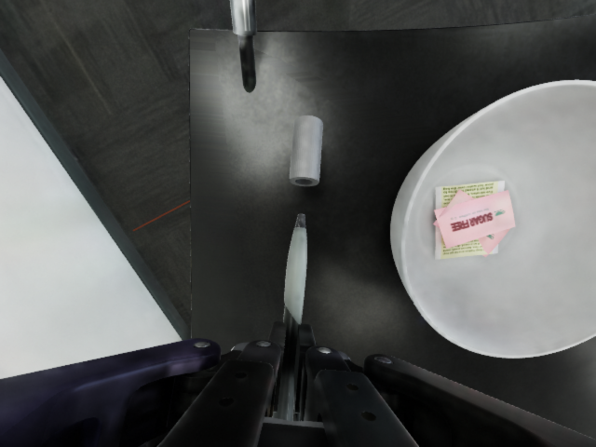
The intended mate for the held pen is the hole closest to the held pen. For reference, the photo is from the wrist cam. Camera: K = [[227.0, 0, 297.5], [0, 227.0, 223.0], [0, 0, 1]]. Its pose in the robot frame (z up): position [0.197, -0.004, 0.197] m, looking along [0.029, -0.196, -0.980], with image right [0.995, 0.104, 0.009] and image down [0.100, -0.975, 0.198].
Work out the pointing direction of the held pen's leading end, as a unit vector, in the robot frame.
[0.00, 0.91, -0.42]
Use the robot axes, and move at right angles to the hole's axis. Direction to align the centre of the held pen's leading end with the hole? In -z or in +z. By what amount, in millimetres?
-z, 5.4 mm
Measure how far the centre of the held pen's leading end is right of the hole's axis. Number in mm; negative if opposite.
0.0
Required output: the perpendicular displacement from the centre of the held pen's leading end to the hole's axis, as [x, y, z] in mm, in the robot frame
[0.2, -1.9, -5.4]
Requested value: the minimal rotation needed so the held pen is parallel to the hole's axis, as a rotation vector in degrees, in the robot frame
[6, 1, 1]
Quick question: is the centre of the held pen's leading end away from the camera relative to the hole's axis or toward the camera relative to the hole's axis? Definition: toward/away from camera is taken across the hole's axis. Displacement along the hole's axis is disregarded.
toward
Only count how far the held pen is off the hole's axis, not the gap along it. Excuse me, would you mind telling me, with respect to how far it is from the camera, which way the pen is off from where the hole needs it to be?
Too near the camera
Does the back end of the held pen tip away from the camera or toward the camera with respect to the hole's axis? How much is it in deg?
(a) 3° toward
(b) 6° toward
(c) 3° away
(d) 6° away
b
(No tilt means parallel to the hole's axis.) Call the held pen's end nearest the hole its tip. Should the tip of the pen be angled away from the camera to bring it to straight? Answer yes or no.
no
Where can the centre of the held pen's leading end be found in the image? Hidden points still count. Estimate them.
(301, 214)
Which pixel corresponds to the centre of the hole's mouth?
(304, 181)
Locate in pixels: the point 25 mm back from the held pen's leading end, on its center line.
(297, 258)
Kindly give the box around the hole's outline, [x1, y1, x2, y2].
[295, 178, 312, 184]
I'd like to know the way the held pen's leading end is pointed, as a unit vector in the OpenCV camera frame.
[0.09, -0.97, 0.24]
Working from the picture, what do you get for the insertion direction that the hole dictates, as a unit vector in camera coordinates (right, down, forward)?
[0.08, -0.99, 0.13]
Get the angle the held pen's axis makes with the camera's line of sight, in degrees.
74°
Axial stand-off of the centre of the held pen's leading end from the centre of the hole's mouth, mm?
21.1 mm
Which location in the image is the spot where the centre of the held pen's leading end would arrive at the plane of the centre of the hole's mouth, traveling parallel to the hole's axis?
(304, 178)
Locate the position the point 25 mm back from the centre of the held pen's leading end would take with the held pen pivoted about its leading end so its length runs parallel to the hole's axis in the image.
(298, 258)
